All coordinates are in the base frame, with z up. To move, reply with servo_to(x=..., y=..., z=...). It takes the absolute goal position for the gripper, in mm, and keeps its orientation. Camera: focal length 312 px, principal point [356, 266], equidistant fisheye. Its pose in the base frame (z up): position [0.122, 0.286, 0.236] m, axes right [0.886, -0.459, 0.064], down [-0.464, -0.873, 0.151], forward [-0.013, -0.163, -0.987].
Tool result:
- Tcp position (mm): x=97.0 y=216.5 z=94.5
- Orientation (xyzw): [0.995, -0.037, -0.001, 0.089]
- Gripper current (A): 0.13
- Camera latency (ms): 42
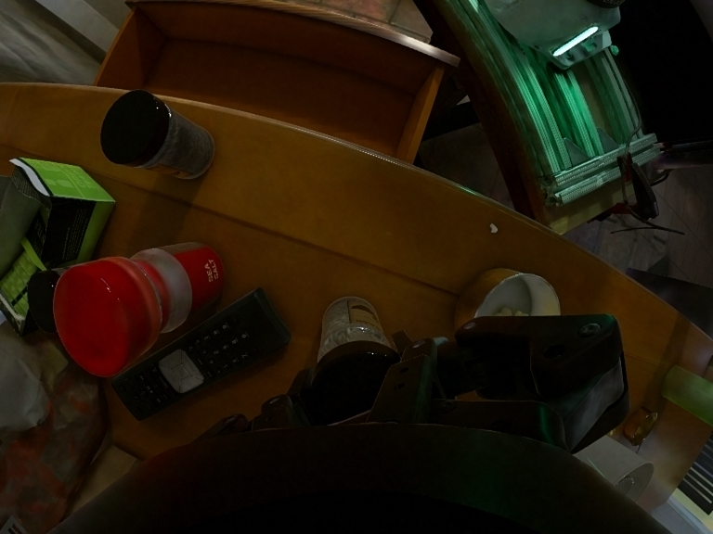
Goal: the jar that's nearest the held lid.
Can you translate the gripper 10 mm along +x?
servo_to(x=107.0, y=216.5, z=94.5)
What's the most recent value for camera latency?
42 ms
